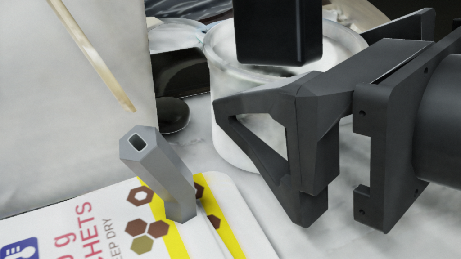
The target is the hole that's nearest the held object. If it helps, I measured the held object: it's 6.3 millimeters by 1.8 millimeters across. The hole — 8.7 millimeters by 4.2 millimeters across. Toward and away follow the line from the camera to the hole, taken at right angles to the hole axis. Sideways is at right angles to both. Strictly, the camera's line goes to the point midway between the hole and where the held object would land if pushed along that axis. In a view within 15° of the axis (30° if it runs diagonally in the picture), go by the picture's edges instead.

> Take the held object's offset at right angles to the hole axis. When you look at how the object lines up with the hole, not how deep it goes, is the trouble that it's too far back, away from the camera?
Yes
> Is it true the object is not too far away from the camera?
No
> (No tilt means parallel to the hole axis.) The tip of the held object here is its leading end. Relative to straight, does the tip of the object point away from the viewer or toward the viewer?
toward
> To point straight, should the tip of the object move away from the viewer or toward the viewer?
away
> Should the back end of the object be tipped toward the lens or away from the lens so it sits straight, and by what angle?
Toward the lens, 14°
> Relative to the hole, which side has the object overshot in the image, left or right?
Right
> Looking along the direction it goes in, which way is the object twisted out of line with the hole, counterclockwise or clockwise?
It's twisted 17° counterclockwise out of line.
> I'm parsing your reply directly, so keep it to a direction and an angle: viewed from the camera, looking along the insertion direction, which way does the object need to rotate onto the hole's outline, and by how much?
clockwise 17°
